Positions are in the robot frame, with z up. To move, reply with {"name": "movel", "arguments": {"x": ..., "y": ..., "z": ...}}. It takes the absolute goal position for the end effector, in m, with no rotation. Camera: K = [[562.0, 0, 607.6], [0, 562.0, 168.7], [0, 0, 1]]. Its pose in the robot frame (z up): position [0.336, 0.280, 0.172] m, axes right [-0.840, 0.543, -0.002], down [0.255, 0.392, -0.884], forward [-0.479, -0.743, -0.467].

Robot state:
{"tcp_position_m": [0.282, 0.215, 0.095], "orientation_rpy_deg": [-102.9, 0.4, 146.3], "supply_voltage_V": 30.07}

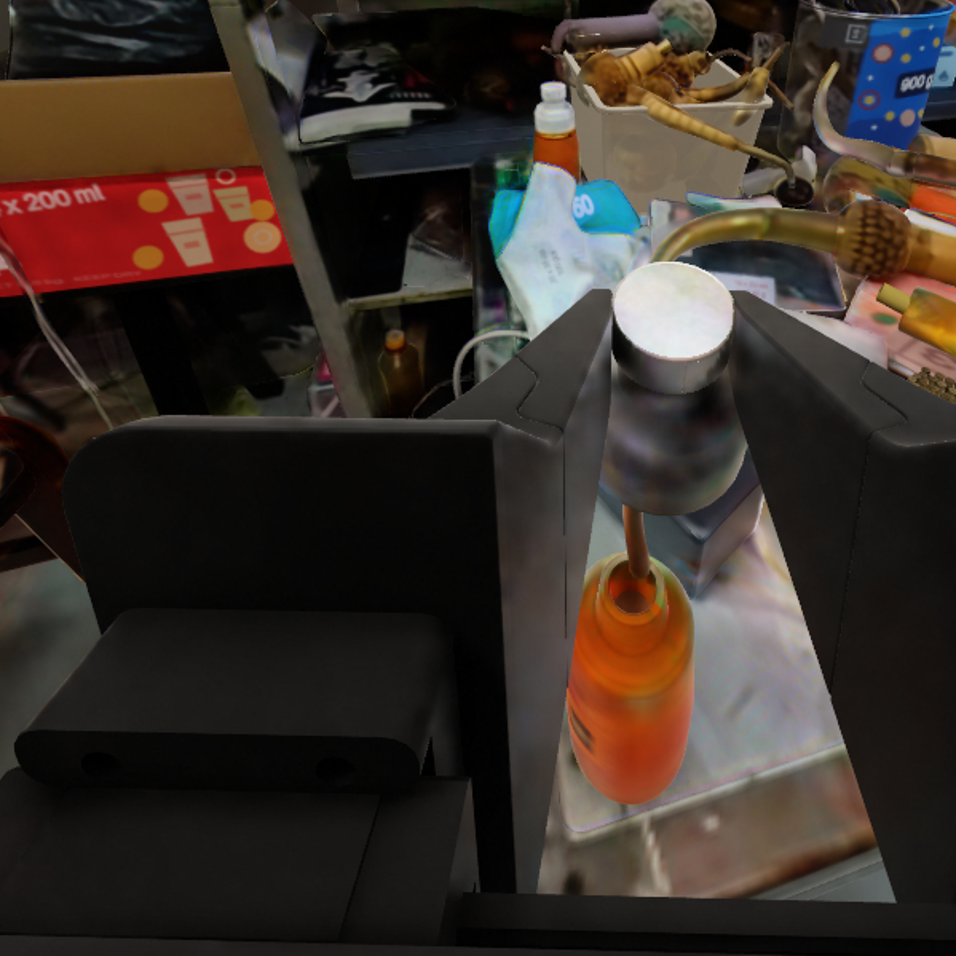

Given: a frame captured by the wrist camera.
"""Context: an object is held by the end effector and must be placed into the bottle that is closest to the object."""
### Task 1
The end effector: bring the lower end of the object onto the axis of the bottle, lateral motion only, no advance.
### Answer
{"name": "movel", "arguments": {"x": 0.287, "y": 0.218, "z": 0.095}}
